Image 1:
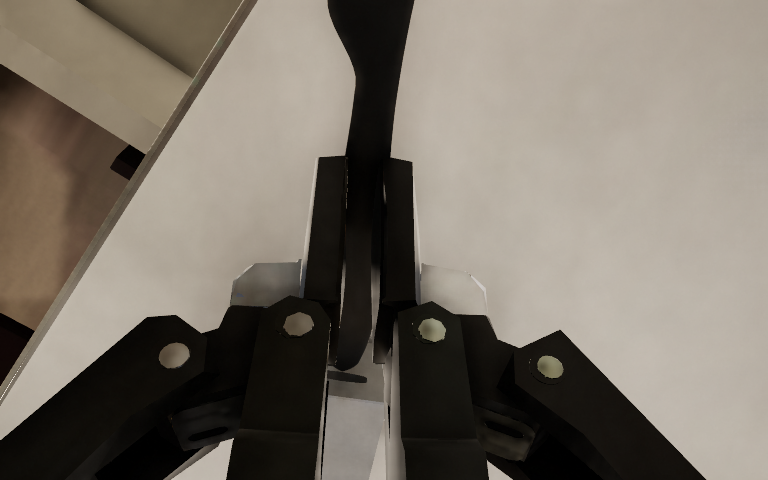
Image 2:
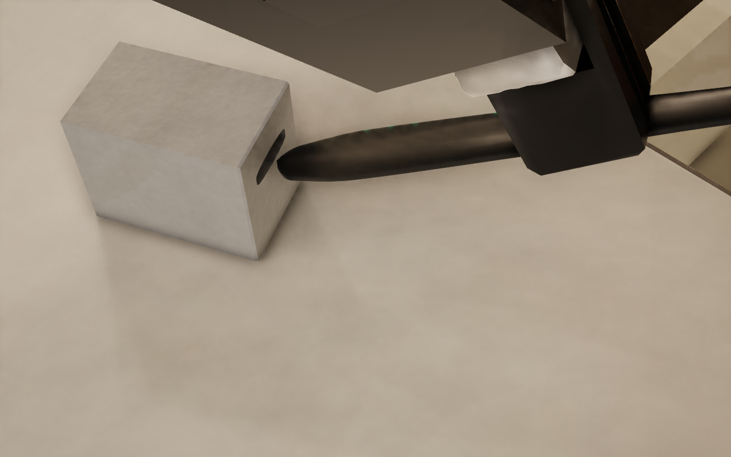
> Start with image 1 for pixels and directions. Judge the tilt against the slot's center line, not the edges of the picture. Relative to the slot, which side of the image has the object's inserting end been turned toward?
Right
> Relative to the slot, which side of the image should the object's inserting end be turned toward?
Left
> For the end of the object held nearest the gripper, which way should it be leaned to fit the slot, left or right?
right
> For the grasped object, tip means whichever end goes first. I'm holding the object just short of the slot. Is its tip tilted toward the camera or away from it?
Away from the camera.
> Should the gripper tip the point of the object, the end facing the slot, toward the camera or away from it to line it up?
Toward the camera
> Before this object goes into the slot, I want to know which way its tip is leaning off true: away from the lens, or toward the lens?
Away from the lens
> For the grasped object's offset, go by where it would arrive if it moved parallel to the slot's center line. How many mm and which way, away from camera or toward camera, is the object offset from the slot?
1.9 mm away from the camera.
